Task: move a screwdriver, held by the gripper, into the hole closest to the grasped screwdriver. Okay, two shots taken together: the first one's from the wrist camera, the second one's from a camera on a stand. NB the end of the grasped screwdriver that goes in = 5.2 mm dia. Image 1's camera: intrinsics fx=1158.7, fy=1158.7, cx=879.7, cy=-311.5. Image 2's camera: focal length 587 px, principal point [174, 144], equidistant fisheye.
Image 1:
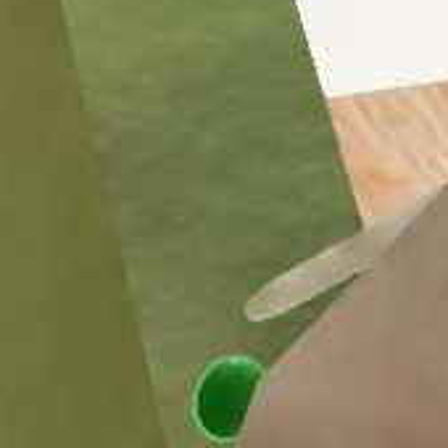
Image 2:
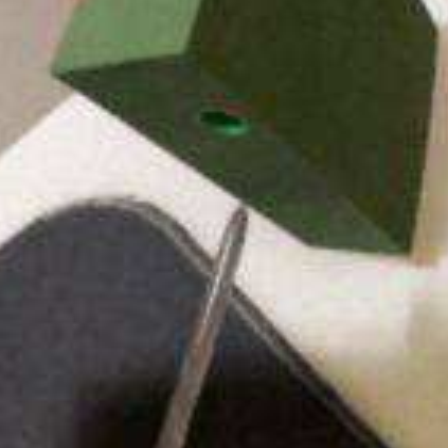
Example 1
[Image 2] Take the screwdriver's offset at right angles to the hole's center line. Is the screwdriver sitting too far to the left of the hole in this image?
No
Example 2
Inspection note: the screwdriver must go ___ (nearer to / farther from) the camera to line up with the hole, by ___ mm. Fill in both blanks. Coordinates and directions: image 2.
Nearer to, 3.5 mm
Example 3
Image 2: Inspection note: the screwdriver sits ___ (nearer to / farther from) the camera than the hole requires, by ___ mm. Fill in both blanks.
Farther from, 3.5 mm
